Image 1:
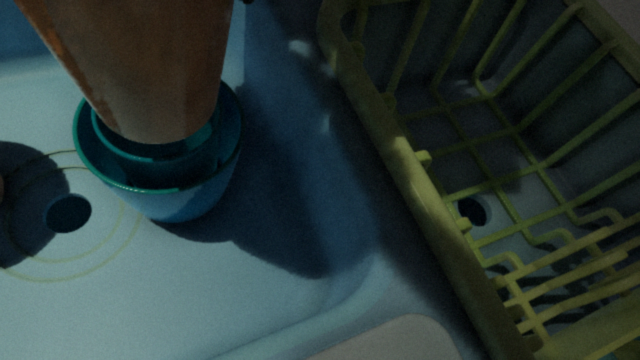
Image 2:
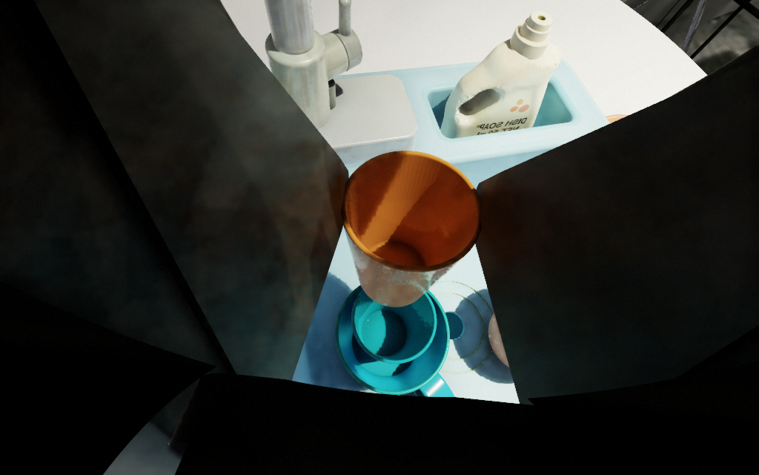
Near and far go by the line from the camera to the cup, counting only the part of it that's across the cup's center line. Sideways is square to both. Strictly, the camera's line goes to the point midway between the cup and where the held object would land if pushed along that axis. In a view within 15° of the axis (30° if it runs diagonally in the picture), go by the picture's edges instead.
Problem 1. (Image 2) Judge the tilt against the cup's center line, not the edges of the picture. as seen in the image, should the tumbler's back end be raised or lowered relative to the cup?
it should be lowered.
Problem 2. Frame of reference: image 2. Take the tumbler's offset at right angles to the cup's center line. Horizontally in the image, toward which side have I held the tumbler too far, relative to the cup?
The left.
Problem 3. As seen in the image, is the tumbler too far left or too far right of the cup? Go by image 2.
Too far left
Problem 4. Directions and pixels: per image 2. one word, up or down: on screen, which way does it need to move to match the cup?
down
